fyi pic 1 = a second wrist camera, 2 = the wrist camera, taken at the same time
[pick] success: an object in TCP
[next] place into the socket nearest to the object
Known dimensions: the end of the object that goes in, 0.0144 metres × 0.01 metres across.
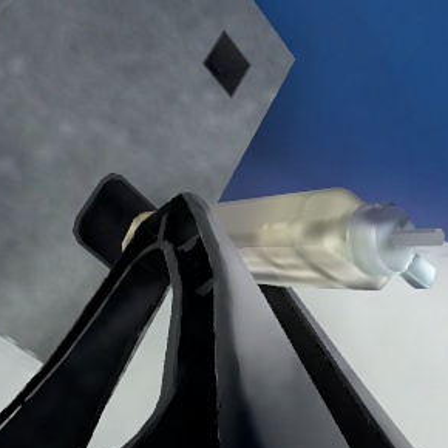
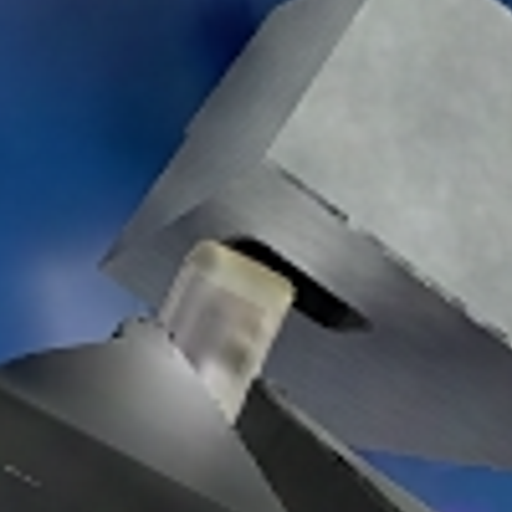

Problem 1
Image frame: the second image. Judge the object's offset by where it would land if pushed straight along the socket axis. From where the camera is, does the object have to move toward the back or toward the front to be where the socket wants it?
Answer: back
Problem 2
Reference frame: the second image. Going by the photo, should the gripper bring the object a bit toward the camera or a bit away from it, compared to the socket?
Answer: A bit away from the camera, 1.1 mm.
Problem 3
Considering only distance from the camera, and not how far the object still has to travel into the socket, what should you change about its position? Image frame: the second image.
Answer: Move it farther from the camera
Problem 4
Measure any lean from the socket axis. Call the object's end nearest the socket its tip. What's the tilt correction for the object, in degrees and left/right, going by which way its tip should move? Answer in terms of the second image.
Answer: 7° right
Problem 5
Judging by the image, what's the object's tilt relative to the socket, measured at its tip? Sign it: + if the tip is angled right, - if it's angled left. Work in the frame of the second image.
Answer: -7°
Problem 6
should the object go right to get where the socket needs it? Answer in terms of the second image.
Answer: yes
